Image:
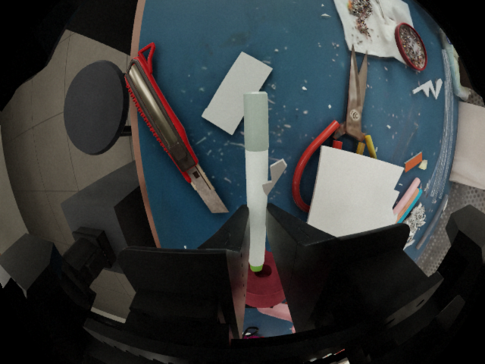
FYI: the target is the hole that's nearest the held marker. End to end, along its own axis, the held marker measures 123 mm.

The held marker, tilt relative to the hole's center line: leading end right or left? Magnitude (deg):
left, 1°
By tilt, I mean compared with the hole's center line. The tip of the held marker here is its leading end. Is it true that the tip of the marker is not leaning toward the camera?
Yes
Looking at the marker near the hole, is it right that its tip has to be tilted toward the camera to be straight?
Yes
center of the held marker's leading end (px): [256, 267]
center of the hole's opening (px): [262, 270]
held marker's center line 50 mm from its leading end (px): [256, 221]
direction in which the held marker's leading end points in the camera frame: [0.04, 0.88, 0.47]
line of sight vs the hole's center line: 41°
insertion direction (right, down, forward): [0.06, 0.93, 0.35]
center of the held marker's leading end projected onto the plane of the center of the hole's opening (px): [256, 271]
